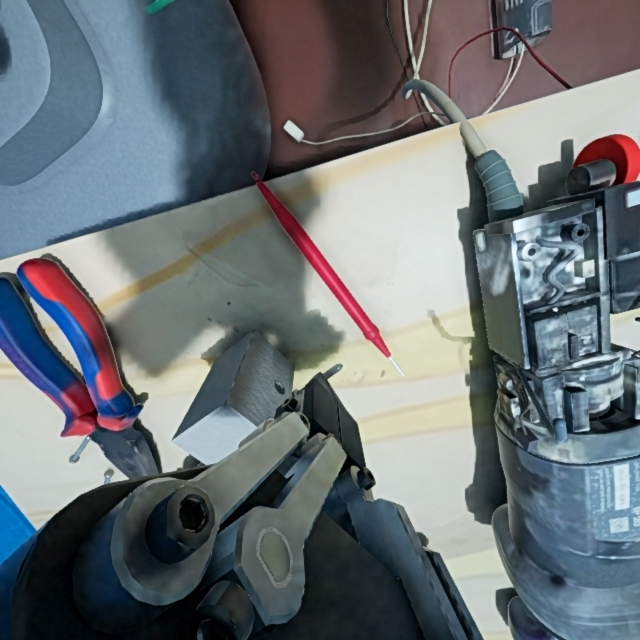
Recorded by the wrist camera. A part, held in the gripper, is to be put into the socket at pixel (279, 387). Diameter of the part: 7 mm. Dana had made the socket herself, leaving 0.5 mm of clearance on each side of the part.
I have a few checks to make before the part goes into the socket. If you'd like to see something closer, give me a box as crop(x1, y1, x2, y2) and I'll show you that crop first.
crop(250, 350, 350, 450)
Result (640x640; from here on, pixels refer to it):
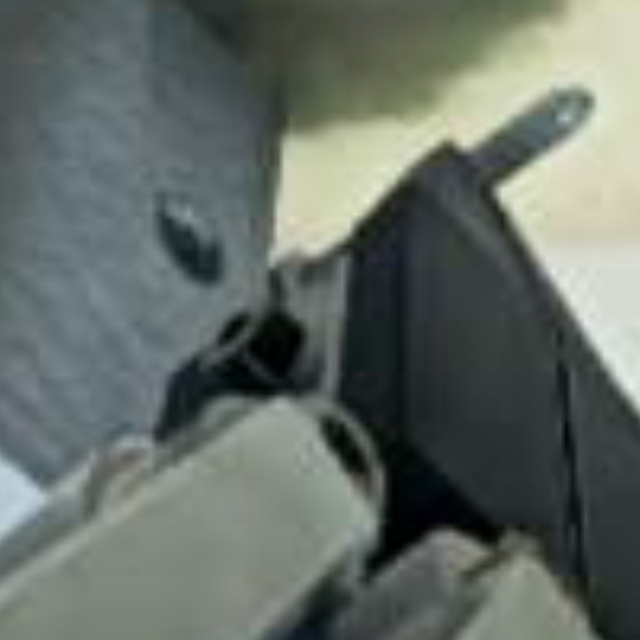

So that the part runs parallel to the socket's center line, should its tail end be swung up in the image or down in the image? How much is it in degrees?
down, 2°

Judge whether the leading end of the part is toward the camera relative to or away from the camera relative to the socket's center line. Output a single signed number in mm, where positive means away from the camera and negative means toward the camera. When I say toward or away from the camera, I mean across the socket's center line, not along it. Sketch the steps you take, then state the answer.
Leading end at (288, 305), socket at (191, 242)
Gap along the axis ≈ 8.4 mm
Pushed straight in, it lands at (211, 355)
Its miss has a component of 41.7 px toward the camera
Scale that way ≈ 6.17 px/mm
Offset = 41.7 / 6.17 = 6.8 mm
Final answer: -6.8

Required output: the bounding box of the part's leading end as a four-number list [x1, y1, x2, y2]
[258, 267, 317, 344]

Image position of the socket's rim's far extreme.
(211, 230)

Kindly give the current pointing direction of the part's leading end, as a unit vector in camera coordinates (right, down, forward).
[-0.74, 0.59, 0.33]

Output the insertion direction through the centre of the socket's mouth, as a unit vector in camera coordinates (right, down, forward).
[-0.78, 0.56, 0.27]

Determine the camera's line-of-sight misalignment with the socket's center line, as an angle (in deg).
60°
